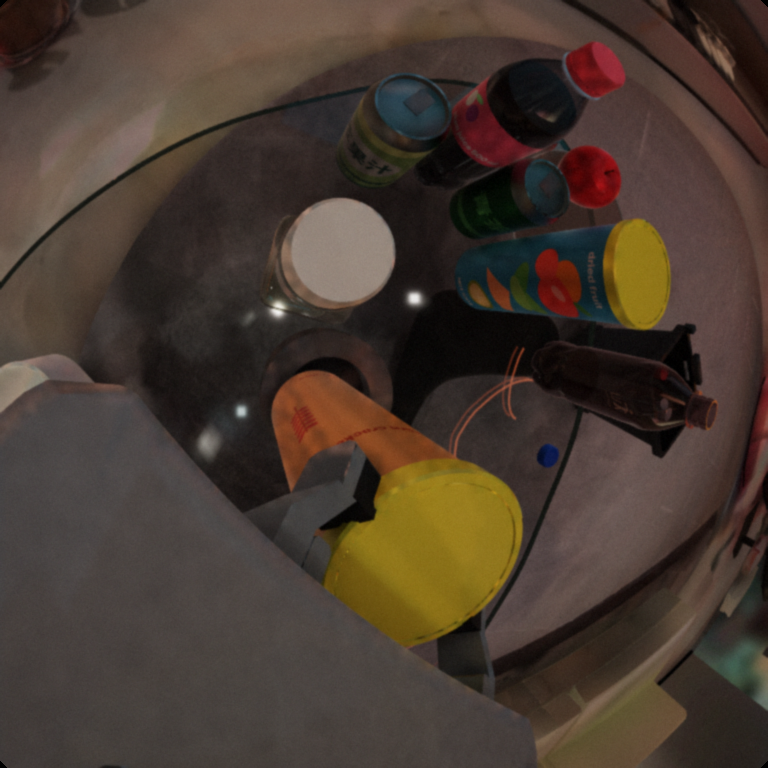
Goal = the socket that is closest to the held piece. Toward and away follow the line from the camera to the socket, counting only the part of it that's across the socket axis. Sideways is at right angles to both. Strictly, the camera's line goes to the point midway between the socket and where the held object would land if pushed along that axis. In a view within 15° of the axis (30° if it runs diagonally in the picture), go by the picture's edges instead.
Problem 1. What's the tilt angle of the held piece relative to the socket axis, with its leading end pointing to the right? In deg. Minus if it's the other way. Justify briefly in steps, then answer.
Leading end at [314, 412]
50 mm back along its center line: [327, 431]
If it were straight, that would be at [323, 434]
The difference has a component of 4.4 px to the right
At about 1.51 px/mm, that's 4.4 / 1.51 = 2.9 mm
Its rear end leans asin(2.9 / 50) = 3° that way, so its leading end points to the left
=> -3
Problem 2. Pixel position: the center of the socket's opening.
[328, 399]
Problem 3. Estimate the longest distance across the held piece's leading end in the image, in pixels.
86
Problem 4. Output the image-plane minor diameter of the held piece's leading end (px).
82
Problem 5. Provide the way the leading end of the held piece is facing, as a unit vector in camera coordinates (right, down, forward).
[-0.35, -0.18, 0.92]
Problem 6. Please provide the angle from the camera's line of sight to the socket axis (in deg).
18
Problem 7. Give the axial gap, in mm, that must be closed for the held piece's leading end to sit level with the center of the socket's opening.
Unclear from this far: probably 3 to 34 mm. A closer look would settle it.
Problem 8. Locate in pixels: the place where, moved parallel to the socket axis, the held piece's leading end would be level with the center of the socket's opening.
[312, 408]
